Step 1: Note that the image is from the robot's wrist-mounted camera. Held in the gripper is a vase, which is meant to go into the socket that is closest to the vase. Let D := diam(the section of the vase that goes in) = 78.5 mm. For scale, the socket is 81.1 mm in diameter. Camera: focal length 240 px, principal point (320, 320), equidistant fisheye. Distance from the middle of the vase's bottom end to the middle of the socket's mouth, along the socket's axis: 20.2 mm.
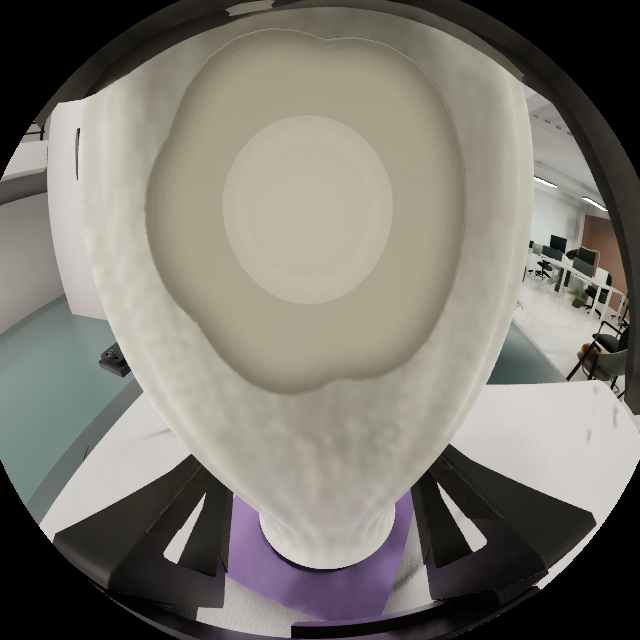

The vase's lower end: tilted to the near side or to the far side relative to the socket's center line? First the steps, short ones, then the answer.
If it were straight, the vase would be seen about 17° from end-on
It's seen about 22° from end-on
Its rear end leans 22 - 17 = 5° to the far side, so its lower end points to the near side
Answer: near side
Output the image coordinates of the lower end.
(326, 507)
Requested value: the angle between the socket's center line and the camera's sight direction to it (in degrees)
15
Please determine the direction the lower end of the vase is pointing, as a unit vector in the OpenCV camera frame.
[0.05, 0.92, 0.39]
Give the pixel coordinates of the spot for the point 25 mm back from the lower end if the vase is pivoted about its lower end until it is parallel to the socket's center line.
(326, 494)
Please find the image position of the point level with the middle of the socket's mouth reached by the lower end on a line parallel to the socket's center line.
(327, 516)
